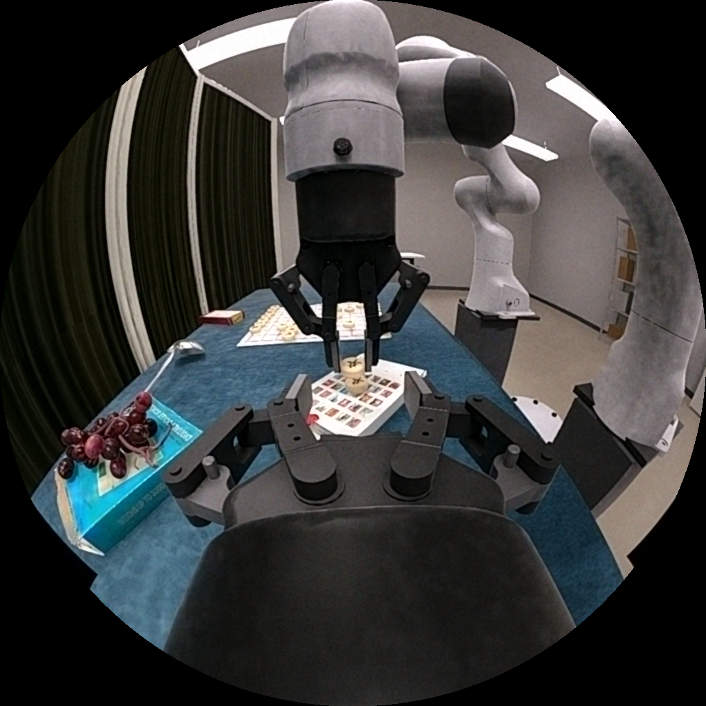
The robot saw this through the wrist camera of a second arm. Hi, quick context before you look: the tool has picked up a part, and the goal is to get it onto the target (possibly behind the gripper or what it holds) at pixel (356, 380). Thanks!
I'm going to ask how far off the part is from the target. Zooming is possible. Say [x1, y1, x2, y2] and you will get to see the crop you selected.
[310, 340, 410, 440]
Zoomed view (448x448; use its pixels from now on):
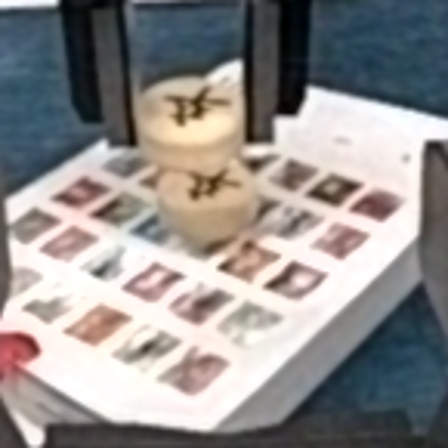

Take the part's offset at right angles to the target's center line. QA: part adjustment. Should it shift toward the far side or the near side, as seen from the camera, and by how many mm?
Far side, 16.7 mm

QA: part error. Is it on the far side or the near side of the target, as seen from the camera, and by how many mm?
Near side, 16.7 mm

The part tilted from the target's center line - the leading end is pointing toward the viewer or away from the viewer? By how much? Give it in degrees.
Away, 4.9°

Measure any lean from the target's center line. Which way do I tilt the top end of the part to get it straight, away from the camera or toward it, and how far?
Away from the camera, 4.9 degrees

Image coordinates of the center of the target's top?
[206, 183]

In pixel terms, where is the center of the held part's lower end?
[191, 142]

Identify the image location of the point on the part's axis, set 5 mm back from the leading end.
[190, 124]

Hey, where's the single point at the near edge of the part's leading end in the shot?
[192, 176]

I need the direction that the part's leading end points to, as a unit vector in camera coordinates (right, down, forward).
[0.03, 0.86, 0.51]

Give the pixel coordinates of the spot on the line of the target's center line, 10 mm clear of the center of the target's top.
[205, 148]

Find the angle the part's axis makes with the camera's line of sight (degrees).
54.7°

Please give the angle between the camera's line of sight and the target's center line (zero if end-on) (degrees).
57.4°

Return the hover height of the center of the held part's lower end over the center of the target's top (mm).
21.7 mm

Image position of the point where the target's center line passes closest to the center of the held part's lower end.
[204, 106]

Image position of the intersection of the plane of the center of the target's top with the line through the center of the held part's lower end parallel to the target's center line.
[194, 221]
